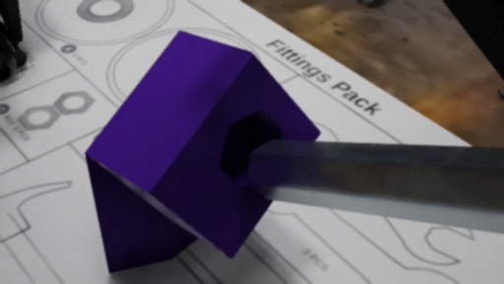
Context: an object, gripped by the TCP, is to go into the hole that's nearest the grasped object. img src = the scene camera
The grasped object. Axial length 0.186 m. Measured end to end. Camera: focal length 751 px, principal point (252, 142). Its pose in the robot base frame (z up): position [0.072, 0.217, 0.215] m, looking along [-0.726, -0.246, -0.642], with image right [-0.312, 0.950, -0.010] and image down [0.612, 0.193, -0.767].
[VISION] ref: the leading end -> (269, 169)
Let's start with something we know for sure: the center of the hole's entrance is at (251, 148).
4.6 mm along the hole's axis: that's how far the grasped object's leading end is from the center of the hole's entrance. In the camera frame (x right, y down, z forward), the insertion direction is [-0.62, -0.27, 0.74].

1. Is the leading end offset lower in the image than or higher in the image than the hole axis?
lower
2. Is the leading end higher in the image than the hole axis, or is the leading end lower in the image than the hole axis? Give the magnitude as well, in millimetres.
lower, 3.5 mm
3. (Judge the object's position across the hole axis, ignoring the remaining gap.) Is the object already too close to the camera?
No
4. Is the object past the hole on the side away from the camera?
Yes
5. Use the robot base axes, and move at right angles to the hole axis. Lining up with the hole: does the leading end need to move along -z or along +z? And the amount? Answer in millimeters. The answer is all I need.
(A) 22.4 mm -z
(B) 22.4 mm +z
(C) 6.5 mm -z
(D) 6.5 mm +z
D
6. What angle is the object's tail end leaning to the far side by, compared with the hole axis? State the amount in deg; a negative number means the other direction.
-10
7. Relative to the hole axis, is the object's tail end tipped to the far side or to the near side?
near side
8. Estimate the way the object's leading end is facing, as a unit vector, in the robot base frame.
[-0.43, -0.75, -0.50]
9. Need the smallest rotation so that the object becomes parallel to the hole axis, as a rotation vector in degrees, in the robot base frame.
[-13, 8, -1]
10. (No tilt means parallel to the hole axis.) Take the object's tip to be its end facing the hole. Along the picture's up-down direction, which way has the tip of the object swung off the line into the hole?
Downward
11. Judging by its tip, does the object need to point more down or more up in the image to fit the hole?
up
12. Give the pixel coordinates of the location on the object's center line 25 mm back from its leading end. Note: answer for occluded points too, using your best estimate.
(323, 174)
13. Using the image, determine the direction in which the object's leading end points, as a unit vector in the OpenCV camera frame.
[-0.57, -0.02, 0.82]
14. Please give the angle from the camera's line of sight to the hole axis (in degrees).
43°
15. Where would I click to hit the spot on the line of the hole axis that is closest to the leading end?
(261, 152)
